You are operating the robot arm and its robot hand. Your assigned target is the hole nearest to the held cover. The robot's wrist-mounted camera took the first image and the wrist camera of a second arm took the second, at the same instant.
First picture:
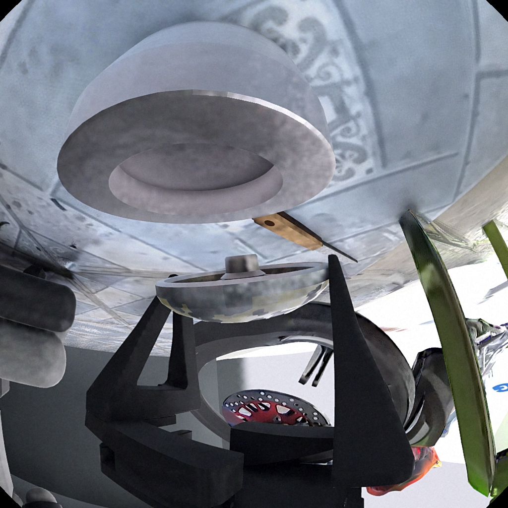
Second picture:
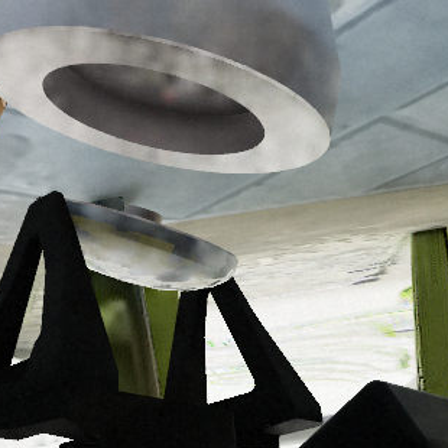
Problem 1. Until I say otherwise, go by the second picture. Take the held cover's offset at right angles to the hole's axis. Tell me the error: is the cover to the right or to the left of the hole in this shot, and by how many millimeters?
To the right, 4.5 millimeters
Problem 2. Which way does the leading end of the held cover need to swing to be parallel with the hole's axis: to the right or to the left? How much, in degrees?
Left, 4°
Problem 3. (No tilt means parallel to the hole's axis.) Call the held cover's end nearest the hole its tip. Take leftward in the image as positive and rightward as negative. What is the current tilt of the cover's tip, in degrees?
-4°
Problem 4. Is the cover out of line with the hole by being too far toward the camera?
No
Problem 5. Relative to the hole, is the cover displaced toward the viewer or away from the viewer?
Away from the viewer
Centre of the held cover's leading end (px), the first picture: (240, 255)
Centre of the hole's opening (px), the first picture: (195, 190)
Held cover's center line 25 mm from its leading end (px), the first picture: (247, 310)
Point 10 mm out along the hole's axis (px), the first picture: (195, 211)
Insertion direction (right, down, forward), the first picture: [-0.06, -0.99, 0.12]
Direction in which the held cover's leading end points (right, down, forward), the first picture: [-0.11, -0.99, 0.01]
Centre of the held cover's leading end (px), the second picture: (144, 210)
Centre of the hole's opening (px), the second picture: (153, 114)
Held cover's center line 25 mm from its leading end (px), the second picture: (124, 276)
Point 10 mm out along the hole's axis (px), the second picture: (147, 141)
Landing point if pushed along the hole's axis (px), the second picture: (162, 133)
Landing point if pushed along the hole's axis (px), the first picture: (237, 191)
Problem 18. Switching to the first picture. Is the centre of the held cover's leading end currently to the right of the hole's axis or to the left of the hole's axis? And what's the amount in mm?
Right, 19.3 mm
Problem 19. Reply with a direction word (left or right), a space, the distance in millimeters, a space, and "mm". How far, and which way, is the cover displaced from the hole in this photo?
right 19.3 mm
